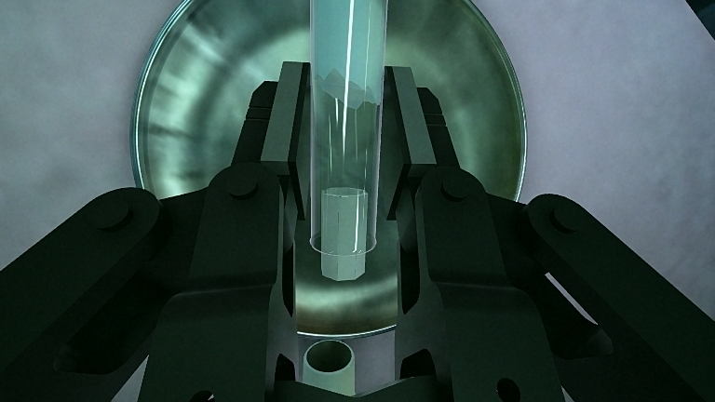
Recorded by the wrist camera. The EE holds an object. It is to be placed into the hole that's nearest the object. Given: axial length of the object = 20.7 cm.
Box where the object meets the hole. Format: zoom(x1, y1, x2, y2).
zoom(180, 12, 570, 402)
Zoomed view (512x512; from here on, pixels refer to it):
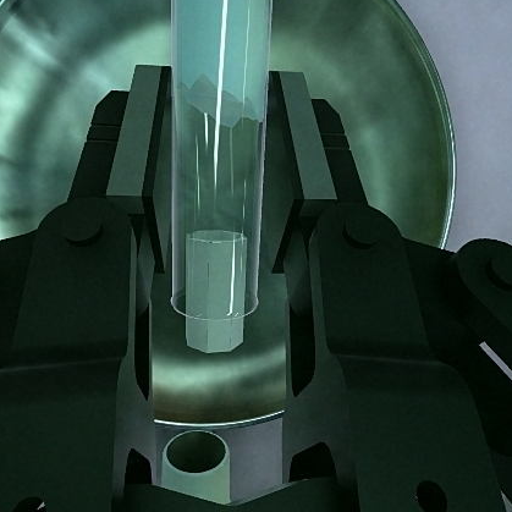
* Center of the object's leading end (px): [213, 338]
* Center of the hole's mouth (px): [196, 450]
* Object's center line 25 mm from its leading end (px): [216, 240]
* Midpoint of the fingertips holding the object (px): [219, 127]
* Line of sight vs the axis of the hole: 52 degrees
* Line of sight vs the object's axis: 63 degrees
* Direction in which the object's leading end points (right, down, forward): [-0.03, 0.97, 0.24]
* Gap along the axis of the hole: 34 mm
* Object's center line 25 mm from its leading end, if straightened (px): [216, 239]
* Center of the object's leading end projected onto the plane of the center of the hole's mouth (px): [210, 458]

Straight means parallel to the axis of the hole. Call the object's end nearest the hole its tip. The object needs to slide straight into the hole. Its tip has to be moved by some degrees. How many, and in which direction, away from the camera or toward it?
4 degrees, toward the camera.

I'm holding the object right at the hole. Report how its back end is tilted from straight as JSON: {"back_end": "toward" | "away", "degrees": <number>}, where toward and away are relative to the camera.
{"back_end": "toward", "degrees": 4}

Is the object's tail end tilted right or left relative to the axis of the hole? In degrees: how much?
0 degrees

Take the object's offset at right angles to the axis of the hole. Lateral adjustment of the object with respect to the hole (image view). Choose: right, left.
Left

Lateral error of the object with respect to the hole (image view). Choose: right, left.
Right

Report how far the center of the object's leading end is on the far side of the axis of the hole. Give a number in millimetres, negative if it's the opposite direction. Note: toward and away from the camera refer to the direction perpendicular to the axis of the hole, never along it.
-3
